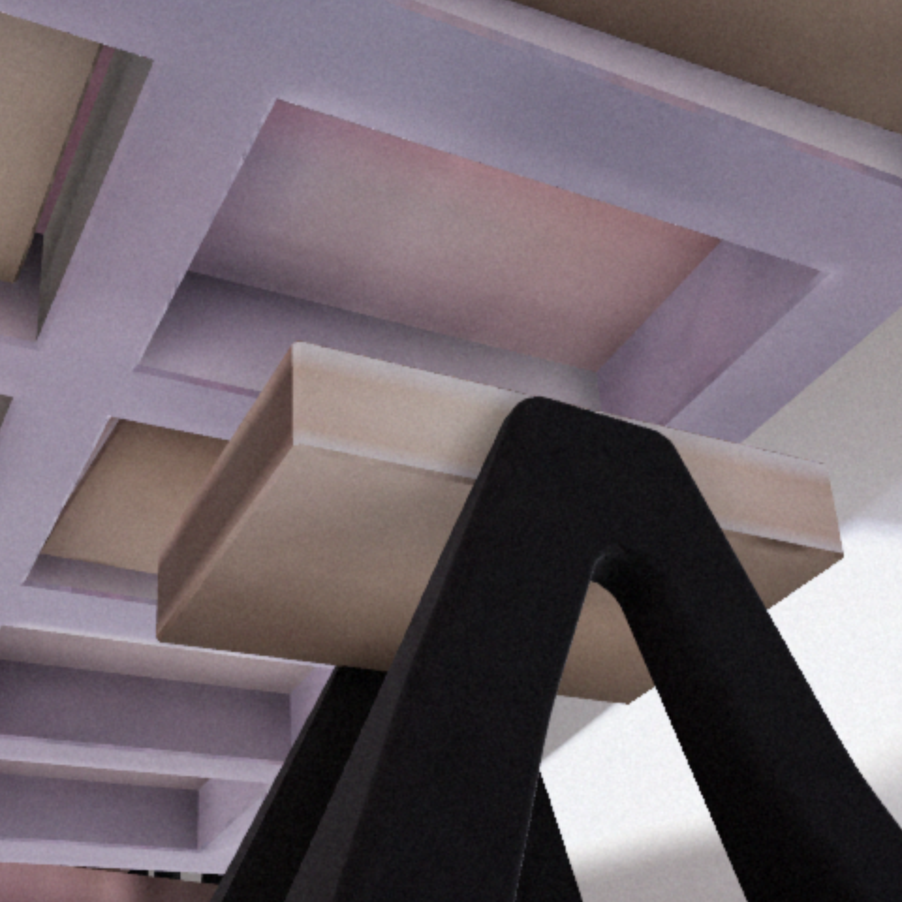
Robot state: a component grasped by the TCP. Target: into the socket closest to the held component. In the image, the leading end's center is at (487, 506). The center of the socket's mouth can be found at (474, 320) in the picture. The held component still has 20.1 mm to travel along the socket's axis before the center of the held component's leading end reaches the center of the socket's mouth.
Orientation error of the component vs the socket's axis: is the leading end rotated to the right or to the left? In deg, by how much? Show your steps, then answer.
Leading end at (487, 506)
10 mm back along its center line: (494, 601)
If it were straight, that would be at (496, 600)
The difference has a component of 1.7 px to the left
At about 10.93 px/mm, that's 1.7 / 10.93 = 0.2 mm
Its rear end leans asin(0.2 / 10) = 1° that way, so its leading end points to the right
Answer: 1° right
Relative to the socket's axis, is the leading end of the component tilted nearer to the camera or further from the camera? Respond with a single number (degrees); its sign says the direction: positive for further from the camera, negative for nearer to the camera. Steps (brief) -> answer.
If it were straight, the component would be seen about 60° from end-on
It's seen about 61° from end-on
Its rear end leans 61 - 60 = 1° further from the camera, so its leading end points nearer to the camera
Answer: -1
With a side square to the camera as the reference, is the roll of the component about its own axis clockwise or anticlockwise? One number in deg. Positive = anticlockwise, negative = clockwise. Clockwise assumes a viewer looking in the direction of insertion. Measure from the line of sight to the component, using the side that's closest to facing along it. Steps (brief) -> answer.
Across its leading end, its midline runs from (218, 454) to (715, 550)
Square to the camera, that would run from (210, 525) to (763, 486)
So it's rolled about 29° clockwise
Answer: -29
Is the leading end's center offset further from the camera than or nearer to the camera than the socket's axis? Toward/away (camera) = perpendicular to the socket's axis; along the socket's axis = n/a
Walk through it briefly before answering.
Leading end at (487, 506), socket at (474, 320)
Gap along the axis ≈ 20.1 mm
Pushed straight in, it lands at (472, 333)
Its miss has a component of 12.3 px further from the camera
Scale that way ≈ 6.05 px/mm
Offset = 12.3 / 6.05 = 2.0 mm
Answer: further
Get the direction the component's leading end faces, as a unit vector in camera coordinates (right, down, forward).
[-0.07, -0.90, 0.44]
